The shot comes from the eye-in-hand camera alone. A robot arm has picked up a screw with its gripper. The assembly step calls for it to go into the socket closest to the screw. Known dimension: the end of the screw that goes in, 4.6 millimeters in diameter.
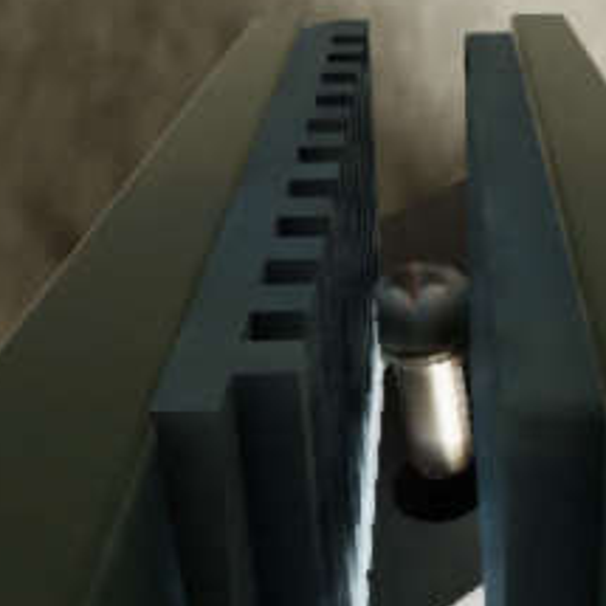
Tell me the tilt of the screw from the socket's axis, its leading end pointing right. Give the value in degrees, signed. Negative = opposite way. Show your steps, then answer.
Leading end at [442, 457]
10 mm back along its center line: [425, 354]
If it were straight, that would be at [424, 355]
The difference has a component of 1.5 px right
At about 14.61 px/mm, that's 1.5 / 14.61 = 0.1 mm
Its back end leans asin(0.1 / 10) = 1° that way, so its leading end points left
So: -1
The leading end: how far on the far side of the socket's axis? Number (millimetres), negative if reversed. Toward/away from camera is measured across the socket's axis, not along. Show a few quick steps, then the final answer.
Leading end at [442, 457], socket at [440, 484]
Gap along the axis ≈ 0.6 mm
Pushed straight in, it lands at [444, 464]
Its miss has a component of 19.6 px farther from the camera
Scale that way ≈ 9.9 px/mm
Offset = 19.6 / 9.9 = 2.0 mm
So: 2.0
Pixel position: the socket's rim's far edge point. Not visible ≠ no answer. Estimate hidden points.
[433, 449]
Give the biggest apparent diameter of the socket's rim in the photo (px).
100 px
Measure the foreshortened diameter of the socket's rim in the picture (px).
72 px
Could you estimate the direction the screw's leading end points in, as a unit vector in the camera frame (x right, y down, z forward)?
[0.09, 0.80, 0.59]
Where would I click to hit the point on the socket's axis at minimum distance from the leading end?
[439, 478]
